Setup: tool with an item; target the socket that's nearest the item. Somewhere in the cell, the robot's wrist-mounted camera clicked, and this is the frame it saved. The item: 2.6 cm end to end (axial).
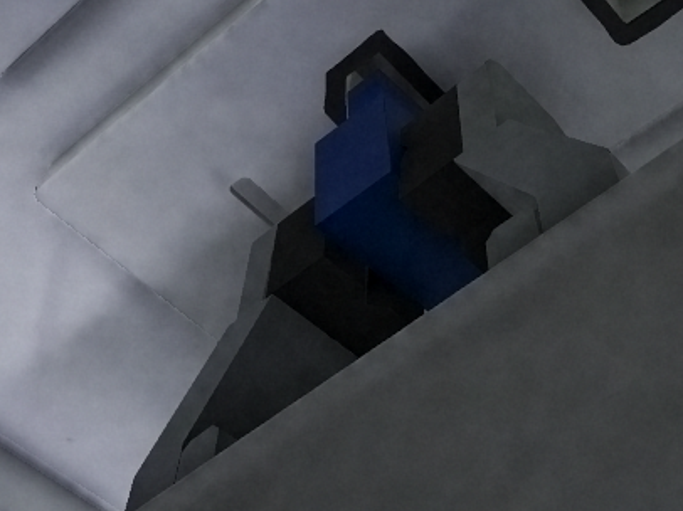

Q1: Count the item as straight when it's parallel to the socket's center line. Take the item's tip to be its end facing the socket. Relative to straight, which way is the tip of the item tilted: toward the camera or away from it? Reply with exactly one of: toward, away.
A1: toward
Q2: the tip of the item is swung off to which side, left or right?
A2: left
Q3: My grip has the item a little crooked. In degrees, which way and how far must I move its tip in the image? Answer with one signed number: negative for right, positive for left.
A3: -9°
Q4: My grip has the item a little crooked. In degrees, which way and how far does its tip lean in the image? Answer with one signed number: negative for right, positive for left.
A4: 9°
